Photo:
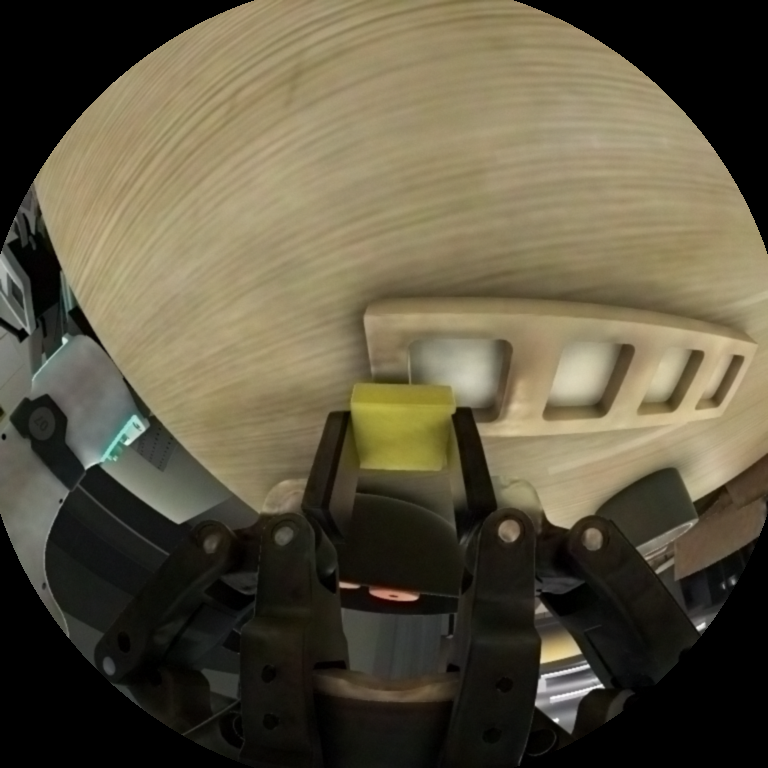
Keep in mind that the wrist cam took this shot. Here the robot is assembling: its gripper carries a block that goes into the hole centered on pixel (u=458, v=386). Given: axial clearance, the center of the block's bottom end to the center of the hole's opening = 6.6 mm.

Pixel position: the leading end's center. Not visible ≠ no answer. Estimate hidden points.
x=401, y=419
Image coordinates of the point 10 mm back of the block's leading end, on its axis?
x=401, y=440
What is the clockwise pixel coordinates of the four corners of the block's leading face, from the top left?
x=354, y=381, x=452, y=384, x=439, y=448, x=360, y=446
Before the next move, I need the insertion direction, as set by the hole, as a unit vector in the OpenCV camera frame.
[0.12, -0.62, 0.77]
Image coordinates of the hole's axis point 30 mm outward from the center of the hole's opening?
x=467, y=459
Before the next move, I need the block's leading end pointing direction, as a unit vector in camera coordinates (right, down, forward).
[0.05, -0.60, 0.80]
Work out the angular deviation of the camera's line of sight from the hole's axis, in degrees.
39°
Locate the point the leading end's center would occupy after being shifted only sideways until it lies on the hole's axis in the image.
x=460, y=399
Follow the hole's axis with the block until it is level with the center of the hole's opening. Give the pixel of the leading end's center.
x=403, y=406
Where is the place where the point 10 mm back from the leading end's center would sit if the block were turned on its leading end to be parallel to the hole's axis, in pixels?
x=399, y=441
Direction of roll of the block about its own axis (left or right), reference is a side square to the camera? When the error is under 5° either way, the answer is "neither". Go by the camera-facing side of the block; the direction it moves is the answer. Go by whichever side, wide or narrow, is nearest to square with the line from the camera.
neither
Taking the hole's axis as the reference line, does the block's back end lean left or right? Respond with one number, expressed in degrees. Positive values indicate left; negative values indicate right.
-4
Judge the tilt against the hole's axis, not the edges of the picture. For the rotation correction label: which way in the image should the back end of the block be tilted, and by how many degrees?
Left, 4°
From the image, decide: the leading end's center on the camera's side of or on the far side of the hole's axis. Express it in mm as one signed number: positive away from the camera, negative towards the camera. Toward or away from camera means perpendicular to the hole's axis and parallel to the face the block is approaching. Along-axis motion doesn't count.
8.7
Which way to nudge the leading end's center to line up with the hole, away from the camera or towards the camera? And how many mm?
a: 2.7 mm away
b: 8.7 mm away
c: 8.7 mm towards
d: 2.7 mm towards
c
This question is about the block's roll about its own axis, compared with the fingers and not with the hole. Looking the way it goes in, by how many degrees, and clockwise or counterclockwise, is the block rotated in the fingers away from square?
It's rotated 6° clockwise away from square.
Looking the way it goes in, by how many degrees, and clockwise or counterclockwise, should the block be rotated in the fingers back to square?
It should be rotated 6° counterclockwise back to square.
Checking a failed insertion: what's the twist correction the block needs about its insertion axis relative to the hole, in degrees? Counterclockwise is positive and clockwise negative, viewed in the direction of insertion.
5°
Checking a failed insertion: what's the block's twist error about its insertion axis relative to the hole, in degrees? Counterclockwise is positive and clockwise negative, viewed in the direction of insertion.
-5°
